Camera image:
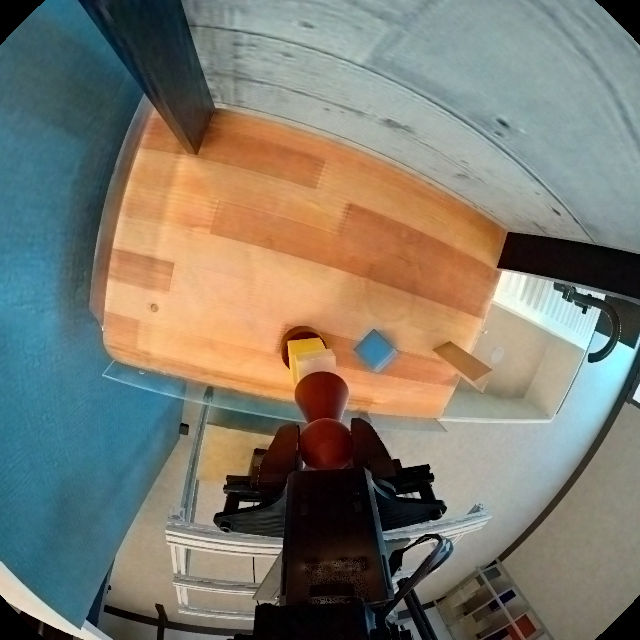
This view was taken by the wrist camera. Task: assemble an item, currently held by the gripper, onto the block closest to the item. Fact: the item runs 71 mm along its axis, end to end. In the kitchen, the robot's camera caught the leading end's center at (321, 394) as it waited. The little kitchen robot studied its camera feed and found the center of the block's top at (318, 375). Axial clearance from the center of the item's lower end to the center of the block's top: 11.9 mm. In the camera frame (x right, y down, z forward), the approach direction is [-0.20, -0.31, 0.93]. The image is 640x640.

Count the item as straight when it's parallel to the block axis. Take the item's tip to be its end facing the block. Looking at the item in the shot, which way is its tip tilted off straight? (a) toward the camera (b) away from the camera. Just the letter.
b

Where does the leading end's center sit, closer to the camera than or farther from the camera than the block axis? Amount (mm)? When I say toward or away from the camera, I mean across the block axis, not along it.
Farther, 9 mm

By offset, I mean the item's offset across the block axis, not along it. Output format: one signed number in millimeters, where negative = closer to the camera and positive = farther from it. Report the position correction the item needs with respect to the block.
-9

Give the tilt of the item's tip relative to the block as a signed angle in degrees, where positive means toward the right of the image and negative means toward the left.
+9°

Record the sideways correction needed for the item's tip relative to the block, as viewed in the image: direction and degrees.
Left, 9°
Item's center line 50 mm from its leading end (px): (325, 439)
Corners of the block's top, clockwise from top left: (296, 361), (335, 355), (337, 388), (300, 394)
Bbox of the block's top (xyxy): [296, 355, 337, 394]
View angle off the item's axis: 32°
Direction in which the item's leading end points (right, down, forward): [-0.03, -0.30, 0.95]
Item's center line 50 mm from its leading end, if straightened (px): (339, 439)
